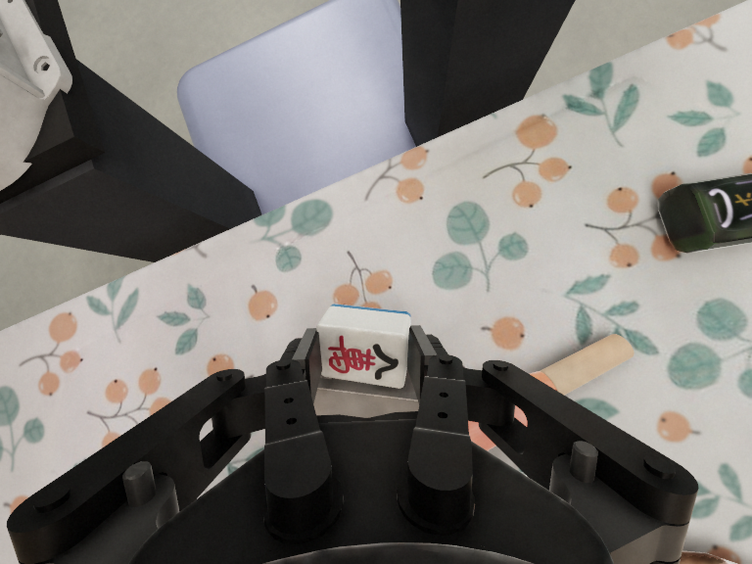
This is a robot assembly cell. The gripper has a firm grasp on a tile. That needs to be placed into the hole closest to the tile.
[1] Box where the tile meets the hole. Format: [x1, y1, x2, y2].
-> [280, 290, 440, 450]
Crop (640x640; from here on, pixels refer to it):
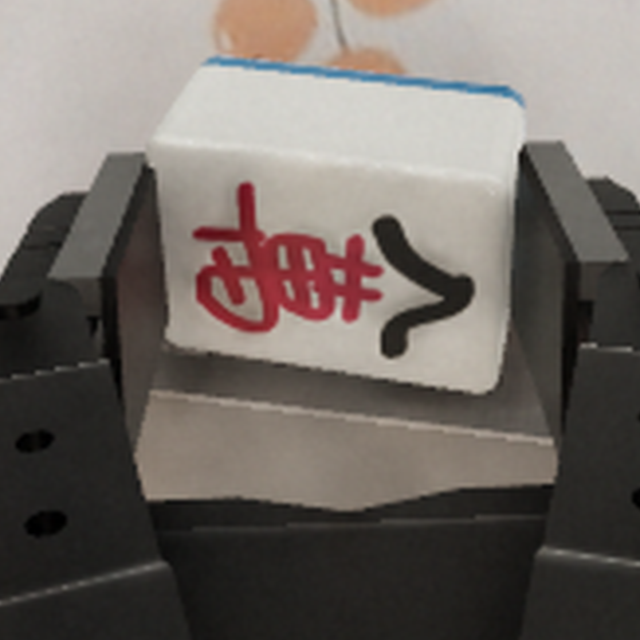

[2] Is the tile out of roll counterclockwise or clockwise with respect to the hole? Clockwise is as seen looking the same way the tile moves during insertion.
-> Clockwise

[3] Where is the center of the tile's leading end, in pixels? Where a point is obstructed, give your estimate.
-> [344, 317]

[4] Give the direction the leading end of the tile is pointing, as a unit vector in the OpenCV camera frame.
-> [0.00, 0.90, 0.43]

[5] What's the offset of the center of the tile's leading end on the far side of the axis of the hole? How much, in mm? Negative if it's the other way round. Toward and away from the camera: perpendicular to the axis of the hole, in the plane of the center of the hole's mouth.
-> -2.7

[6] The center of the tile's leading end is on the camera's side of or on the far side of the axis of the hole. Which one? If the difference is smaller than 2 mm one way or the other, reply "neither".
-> Camera's side

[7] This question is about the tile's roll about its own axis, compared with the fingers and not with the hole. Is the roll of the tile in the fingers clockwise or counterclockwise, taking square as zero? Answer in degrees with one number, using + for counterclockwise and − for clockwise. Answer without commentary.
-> -15

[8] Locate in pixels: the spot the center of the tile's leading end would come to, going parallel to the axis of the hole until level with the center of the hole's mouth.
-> [344, 324]

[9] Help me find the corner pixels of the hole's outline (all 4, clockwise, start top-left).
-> [205, 242], [511, 275], [502, 392], [156, 350]

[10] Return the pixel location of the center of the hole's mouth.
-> [342, 311]

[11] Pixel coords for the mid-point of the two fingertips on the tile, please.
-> [338, 235]

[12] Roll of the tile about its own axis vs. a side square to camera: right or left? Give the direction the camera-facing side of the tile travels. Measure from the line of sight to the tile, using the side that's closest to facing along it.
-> Left

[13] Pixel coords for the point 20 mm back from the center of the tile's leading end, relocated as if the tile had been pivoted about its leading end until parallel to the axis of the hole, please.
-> [346, 192]

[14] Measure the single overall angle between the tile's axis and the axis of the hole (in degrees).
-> 1

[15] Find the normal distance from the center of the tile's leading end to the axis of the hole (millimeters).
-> 2.7
